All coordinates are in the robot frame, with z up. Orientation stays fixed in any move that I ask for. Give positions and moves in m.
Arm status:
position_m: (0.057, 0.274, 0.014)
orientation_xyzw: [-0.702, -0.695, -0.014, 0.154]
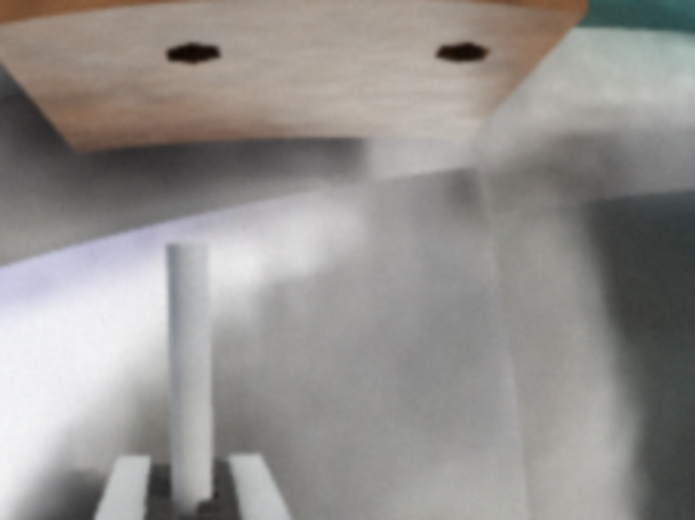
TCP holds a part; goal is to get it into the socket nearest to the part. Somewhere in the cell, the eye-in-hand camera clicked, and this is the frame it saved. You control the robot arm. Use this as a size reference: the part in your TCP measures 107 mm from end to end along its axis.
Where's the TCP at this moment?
(0.057, 0.274, 0.014)
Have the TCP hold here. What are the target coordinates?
(0.057, 0.274, 0.014)
